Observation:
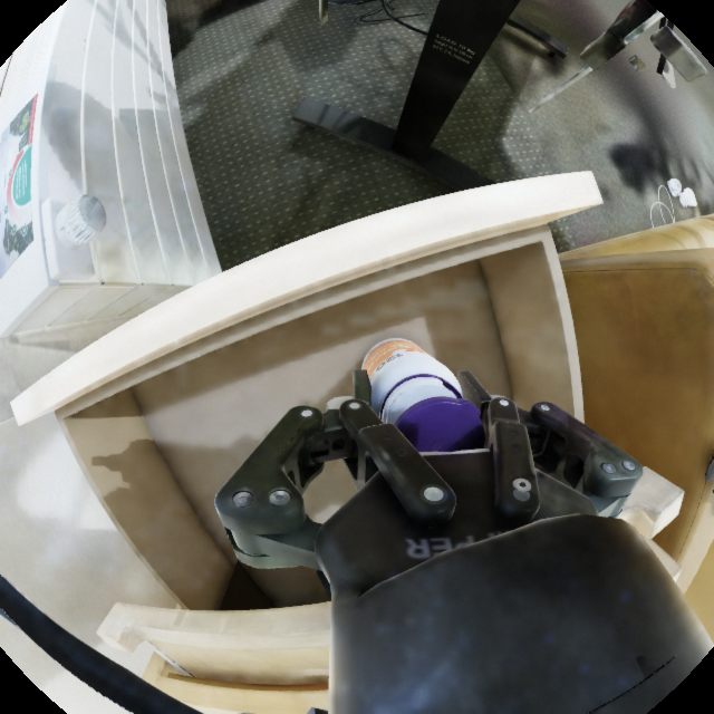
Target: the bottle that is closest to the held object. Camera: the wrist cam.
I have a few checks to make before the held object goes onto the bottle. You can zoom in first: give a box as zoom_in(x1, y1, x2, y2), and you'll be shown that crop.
zoom_in(350, 340, 500, 490)
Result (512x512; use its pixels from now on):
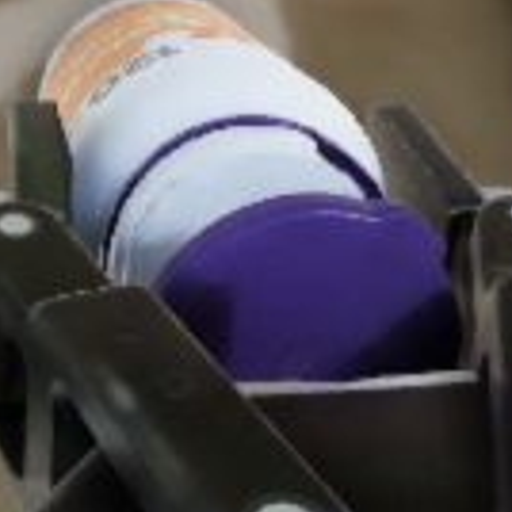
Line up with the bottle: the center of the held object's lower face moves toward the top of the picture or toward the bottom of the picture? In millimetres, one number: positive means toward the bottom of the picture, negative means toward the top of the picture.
-0.5
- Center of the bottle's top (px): (258,281)
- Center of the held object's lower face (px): (297,349)
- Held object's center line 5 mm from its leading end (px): (309,368)
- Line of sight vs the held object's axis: 31°
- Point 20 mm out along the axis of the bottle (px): (298,346)
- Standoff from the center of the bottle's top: 19.7 mm
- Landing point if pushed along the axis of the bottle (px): (257,285)
